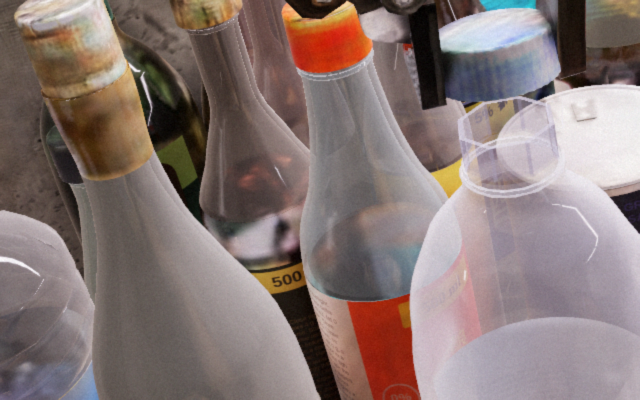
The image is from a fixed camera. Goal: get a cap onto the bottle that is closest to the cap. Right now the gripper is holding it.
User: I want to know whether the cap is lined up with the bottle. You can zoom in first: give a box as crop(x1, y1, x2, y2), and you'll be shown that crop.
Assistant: crop(430, 0, 620, 190)
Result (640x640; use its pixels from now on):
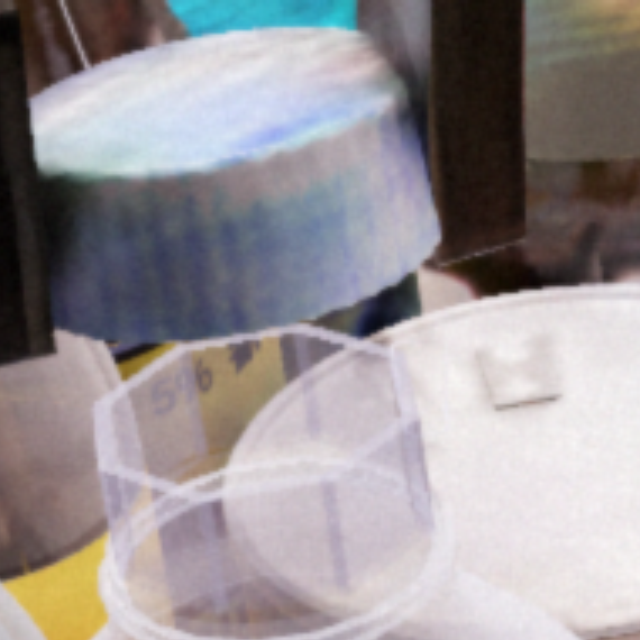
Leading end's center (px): [233, 262]
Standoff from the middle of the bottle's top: 14 mm
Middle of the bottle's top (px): [252, 410]
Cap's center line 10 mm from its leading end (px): [213, 144]
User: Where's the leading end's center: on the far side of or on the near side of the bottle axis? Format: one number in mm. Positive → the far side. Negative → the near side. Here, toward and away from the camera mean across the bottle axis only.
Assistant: 0
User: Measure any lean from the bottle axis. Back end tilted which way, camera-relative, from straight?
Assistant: Away from the camera.
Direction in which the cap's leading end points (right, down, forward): [0.22, 0.88, 0.42]
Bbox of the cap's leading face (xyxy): [27, 184, 443, 346]
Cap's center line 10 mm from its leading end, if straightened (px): [215, 150]
